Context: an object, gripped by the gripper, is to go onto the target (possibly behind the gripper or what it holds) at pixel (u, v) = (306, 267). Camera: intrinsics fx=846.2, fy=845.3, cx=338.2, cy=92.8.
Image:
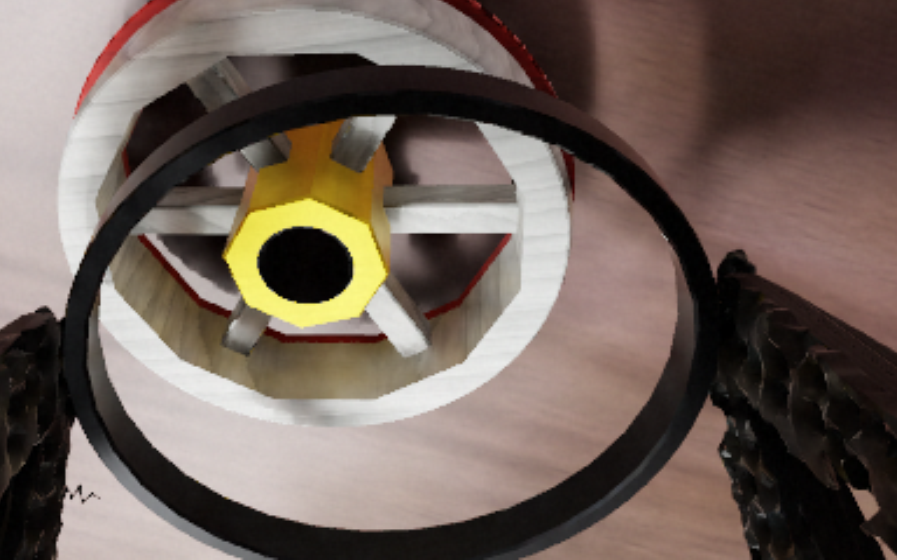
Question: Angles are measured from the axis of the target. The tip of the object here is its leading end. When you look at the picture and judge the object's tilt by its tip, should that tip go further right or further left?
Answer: The tip should go further right.

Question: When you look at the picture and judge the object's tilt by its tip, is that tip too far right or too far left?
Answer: The tip is too far left.

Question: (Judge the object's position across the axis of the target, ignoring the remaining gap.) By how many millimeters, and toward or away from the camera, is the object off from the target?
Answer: 4.3 mm away from the camera.

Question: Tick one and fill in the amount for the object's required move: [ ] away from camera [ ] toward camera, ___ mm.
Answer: Toward camera, 4.3 mm

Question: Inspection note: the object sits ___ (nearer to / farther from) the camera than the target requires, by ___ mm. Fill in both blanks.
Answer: Farther from, 4.3 mm

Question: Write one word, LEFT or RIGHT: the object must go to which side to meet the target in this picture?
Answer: LEFT
